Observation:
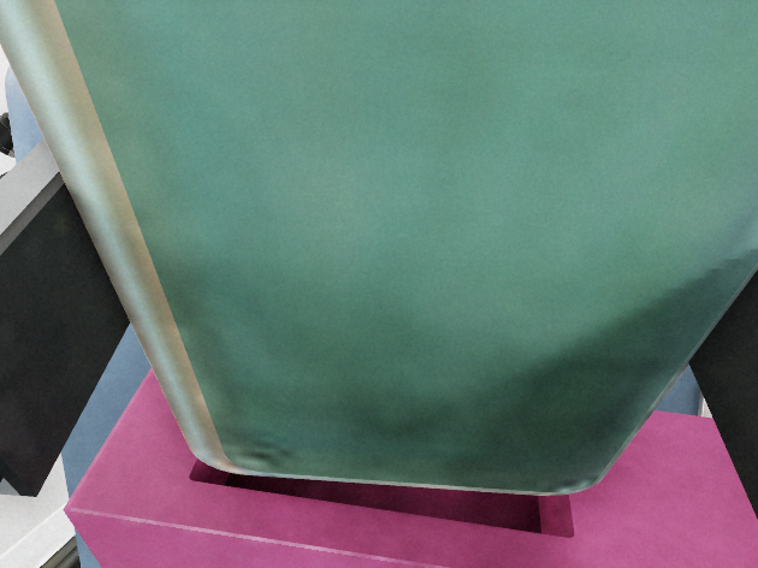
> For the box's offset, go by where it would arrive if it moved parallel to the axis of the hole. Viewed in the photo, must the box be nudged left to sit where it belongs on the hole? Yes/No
Yes
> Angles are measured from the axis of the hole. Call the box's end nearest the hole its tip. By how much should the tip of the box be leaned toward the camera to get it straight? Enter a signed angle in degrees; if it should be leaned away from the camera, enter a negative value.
6°
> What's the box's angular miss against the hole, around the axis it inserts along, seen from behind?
5 degrees counterclockwise
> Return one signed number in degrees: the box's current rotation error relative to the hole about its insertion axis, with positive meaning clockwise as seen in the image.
-5
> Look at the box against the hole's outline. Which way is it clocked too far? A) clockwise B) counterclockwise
B
